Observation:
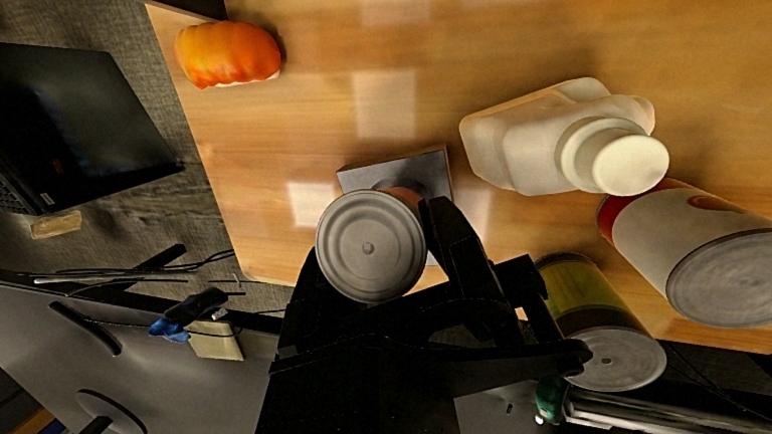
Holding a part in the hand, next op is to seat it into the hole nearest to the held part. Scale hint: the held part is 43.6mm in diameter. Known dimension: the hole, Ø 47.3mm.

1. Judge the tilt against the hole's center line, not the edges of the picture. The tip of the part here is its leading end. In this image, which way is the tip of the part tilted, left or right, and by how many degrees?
Right, 7.2 degrees

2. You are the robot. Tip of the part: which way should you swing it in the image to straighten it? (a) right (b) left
b

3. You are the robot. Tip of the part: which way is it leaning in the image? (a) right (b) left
a

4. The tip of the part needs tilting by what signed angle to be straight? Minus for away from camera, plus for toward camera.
+16.8°

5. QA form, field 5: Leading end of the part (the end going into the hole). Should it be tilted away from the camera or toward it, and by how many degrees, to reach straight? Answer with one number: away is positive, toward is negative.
-16.8°

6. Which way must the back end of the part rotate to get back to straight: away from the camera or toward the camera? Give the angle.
Away from the camera, 16.8°

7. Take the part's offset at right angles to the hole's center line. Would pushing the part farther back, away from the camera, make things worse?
Yes

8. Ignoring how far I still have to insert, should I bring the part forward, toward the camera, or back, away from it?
I should bring it forward.

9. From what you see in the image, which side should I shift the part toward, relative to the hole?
The left

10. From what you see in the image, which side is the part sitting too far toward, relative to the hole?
The right

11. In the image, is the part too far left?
No
